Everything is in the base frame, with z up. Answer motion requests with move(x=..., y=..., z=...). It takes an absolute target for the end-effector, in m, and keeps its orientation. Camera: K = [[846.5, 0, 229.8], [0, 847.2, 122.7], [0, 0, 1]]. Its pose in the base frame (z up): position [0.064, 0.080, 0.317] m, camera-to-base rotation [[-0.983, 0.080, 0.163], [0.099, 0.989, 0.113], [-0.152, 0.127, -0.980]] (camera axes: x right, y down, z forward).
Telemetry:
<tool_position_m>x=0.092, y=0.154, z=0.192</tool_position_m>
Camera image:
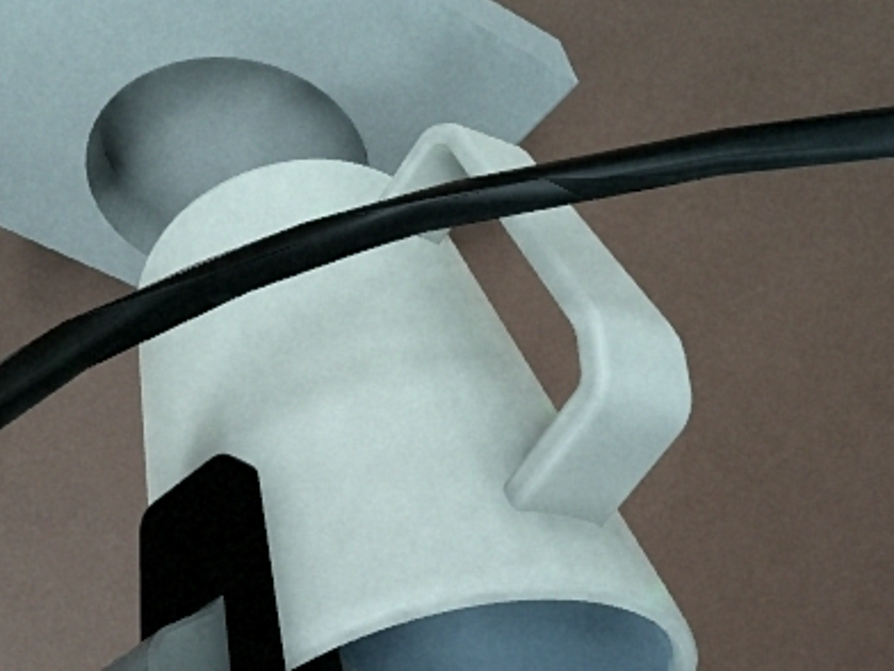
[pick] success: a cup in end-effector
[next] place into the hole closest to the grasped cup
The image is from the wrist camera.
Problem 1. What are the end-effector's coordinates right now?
x=0.092, y=0.154, z=0.192
